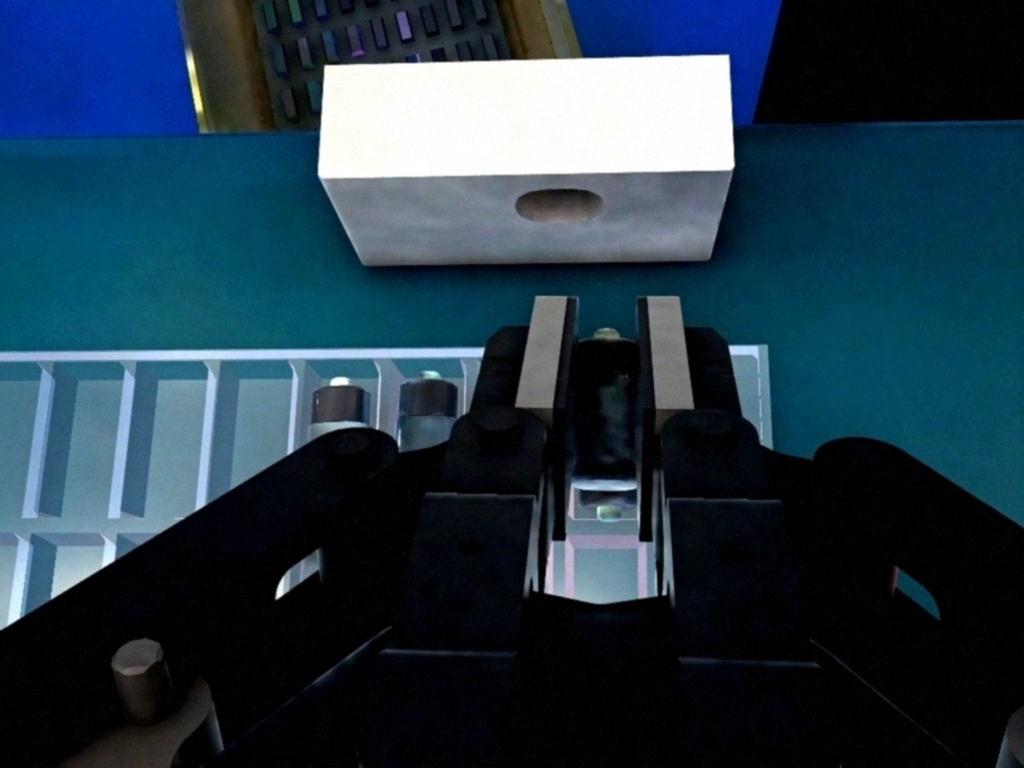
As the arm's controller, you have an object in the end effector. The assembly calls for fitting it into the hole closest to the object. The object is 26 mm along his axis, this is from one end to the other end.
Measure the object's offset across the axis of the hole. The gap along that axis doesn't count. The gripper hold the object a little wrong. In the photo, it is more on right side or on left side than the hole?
Right side
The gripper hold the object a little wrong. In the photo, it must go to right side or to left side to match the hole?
Left side
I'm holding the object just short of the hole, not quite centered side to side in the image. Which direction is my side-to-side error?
Rightward.
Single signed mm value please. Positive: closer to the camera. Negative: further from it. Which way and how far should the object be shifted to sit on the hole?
-4.2
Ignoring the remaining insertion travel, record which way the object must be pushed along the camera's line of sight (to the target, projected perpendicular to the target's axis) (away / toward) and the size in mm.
Away, 4.2 mm
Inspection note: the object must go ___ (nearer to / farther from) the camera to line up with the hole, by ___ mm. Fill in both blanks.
Farther from, 4.2 mm
